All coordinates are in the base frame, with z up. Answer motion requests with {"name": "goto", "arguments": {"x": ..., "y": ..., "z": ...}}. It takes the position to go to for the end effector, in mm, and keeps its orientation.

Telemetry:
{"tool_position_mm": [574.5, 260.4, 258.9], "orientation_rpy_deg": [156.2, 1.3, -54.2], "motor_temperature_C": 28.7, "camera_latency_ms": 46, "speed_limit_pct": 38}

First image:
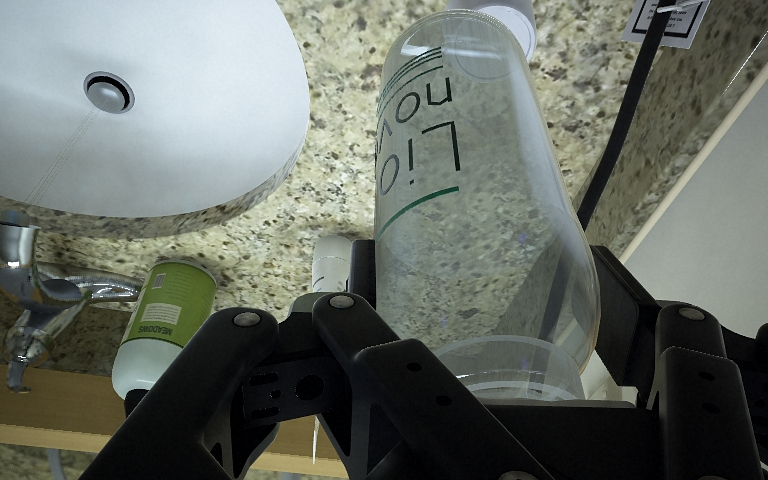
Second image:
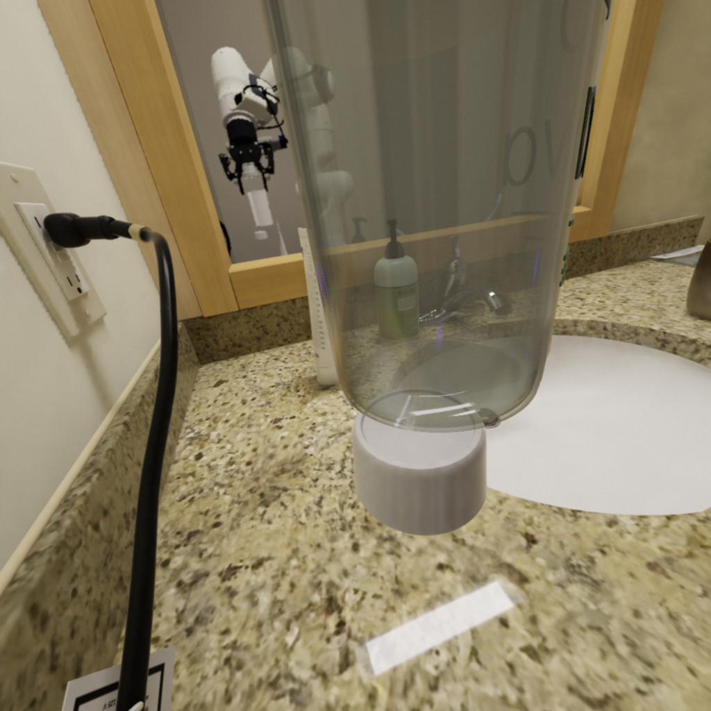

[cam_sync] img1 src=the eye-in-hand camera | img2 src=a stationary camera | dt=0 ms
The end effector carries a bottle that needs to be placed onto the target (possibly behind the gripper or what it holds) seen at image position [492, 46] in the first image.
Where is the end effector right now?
[574.5, 260.4, 258.9]
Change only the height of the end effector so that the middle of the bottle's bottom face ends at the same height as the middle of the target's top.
{"name": "goto", "arguments": {"x": 574.5, "y": 260.4, "z": 255.2}}
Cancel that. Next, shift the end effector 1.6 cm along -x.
{"name": "goto", "arguments": {"x": 558.5, "y": 260.4, "z": 258.9}}
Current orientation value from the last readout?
[156.2, 1.3, -54.2]
